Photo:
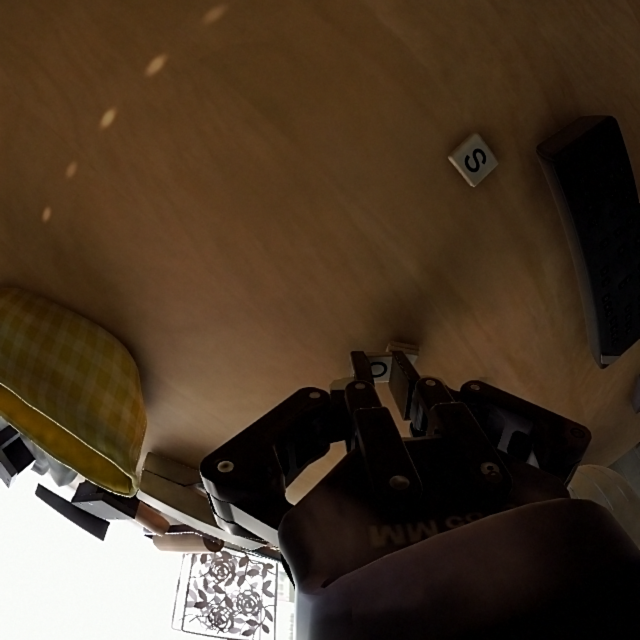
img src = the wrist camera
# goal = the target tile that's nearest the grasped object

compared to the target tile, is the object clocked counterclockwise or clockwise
counterclockwise
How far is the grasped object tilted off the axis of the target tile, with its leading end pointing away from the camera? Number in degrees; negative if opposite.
+4
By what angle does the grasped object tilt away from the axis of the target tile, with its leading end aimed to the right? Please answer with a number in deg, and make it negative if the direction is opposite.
-1
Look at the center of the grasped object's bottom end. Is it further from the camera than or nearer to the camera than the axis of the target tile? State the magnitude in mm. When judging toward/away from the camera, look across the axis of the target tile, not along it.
nearer, 7.2 mm
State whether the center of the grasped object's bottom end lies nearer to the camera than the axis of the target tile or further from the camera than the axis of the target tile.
nearer
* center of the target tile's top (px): (398, 364)
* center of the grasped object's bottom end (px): (375, 365)
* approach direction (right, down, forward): [-0.02, -0.55, 0.84]
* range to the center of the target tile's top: 18.1 cm
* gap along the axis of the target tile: 2.7 mm
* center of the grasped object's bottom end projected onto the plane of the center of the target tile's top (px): (374, 361)
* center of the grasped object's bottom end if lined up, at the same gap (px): (399, 368)
